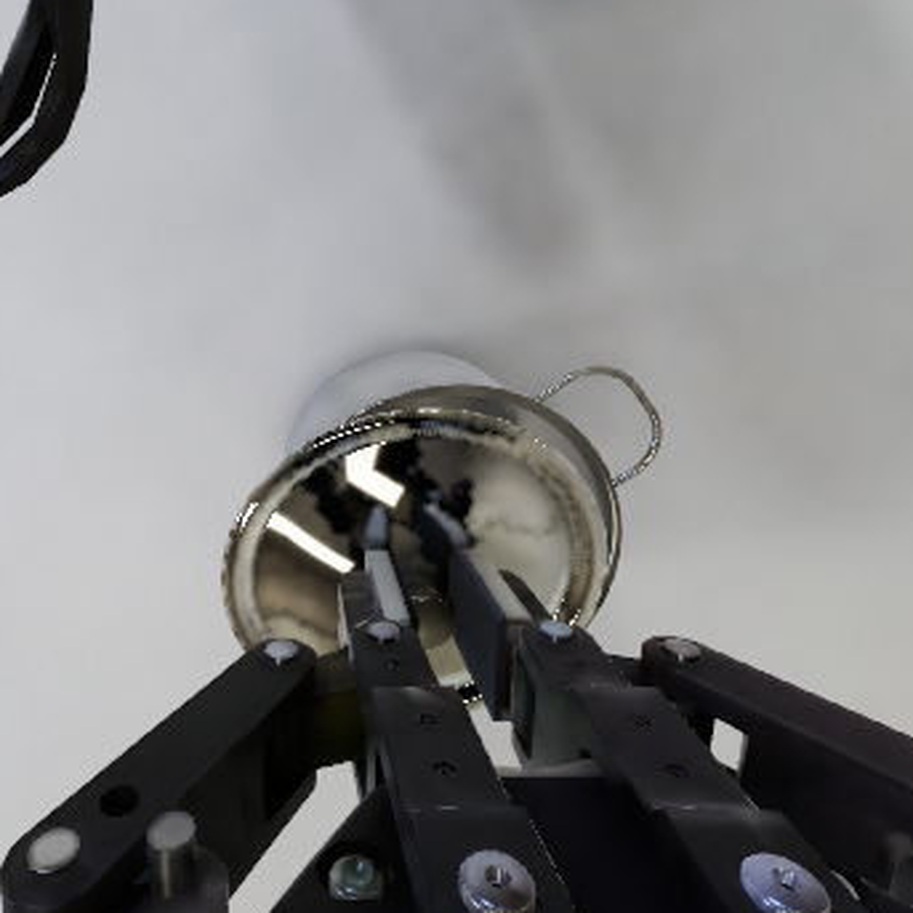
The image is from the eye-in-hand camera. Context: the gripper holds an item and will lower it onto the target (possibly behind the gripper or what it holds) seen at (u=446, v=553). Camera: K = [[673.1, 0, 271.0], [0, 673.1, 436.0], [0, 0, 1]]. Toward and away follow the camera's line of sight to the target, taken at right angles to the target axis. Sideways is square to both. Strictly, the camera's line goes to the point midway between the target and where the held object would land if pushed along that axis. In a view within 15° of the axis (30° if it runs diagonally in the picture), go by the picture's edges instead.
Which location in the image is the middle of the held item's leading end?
(409, 577)
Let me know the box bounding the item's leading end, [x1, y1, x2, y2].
[246, 429, 575, 698]
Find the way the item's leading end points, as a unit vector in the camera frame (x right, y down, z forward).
[0.00, -0.42, 0.91]
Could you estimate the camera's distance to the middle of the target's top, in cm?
19.3 cm
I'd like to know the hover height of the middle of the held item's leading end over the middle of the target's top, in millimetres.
9.7
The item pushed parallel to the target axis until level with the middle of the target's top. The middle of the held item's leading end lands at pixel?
(402, 560)
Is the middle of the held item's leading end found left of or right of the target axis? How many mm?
11.6 mm left
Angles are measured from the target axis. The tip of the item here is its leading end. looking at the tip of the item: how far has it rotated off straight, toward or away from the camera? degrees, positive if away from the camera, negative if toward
-8°
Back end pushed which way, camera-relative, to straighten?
Toward the camera.
